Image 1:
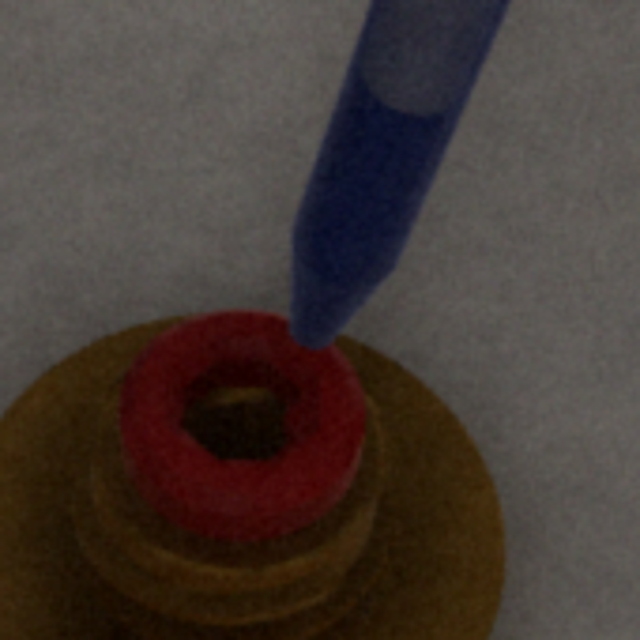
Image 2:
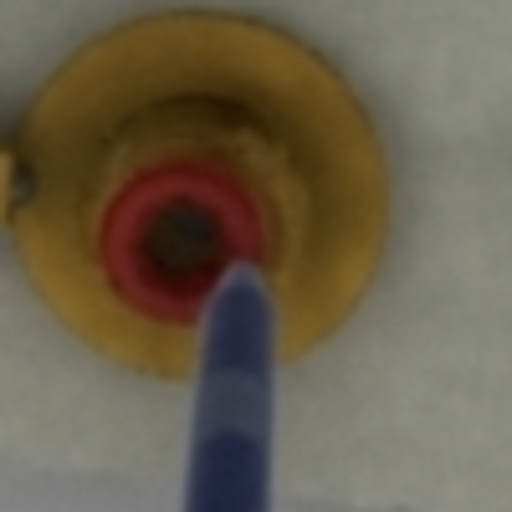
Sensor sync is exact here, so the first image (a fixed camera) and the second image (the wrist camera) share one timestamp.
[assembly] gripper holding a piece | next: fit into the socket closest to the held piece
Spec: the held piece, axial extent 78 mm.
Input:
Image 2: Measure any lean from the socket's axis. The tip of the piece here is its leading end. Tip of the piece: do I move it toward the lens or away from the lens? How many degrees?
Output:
Away from the lens, 7°

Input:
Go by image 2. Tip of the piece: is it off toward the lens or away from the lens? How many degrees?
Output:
Toward the lens, 7°

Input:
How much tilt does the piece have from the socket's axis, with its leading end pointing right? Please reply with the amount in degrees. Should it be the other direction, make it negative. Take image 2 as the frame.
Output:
-5

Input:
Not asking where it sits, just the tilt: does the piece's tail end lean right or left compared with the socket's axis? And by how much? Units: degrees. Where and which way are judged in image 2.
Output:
Right, 5°

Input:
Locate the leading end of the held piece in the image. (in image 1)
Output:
x=311, y=331

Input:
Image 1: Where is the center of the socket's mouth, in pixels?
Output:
x=243, y=399

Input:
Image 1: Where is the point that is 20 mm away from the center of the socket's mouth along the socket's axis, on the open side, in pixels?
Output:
x=253, y=224

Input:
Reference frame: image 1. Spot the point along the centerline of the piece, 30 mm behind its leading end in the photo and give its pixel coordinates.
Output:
x=420, y=50

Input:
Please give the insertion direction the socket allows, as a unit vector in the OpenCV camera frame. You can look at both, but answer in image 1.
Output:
[-0.03, 0.51, 0.86]

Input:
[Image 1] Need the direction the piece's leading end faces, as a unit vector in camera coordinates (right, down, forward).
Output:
[-0.18, 0.48, 0.86]

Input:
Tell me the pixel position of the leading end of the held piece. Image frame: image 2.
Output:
x=243, y=274

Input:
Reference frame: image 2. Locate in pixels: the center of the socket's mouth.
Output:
x=181, y=248

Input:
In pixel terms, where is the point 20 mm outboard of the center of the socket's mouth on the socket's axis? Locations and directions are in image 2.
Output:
x=159, y=302

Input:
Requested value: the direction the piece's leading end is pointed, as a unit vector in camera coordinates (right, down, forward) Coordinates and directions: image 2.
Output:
[-0.01, -0.44, 0.90]

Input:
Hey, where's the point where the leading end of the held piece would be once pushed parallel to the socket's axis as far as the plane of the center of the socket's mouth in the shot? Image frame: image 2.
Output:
x=244, y=271

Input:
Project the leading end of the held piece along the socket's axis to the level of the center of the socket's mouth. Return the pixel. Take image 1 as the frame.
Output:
x=310, y=342
